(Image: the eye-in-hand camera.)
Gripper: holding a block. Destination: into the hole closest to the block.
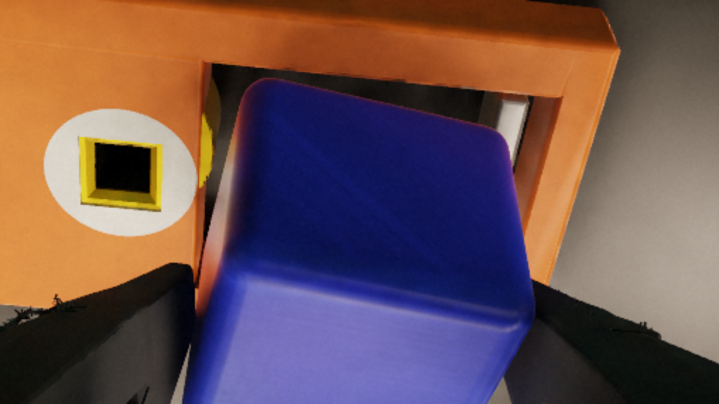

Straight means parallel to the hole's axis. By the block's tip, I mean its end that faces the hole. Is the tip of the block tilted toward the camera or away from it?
toward
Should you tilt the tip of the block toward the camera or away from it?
away
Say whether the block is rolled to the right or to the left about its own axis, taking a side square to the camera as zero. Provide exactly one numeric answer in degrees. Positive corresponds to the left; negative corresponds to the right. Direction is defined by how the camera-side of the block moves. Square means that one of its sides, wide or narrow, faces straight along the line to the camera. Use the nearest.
-15
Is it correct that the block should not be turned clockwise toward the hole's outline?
Yes
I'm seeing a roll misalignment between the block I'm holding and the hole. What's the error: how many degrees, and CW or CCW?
8° CW
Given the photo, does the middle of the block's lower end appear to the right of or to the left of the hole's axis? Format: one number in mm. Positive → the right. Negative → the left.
-2.3
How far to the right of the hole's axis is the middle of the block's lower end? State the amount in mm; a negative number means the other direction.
-2.3
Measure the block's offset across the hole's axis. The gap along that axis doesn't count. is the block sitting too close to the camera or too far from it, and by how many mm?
too close to the camera, 4.2 mm
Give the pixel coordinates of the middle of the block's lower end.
(349, 189)
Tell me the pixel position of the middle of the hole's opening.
(363, 198)
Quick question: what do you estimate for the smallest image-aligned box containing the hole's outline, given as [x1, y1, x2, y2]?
[191, 61, 560, 315]
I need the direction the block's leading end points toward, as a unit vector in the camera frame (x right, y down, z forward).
[0.03, -0.69, 0.72]
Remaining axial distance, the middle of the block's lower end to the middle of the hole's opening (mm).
3.4 mm
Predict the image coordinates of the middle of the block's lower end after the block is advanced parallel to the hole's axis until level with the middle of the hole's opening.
(349, 177)
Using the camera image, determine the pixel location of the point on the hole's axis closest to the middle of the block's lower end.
(363, 211)
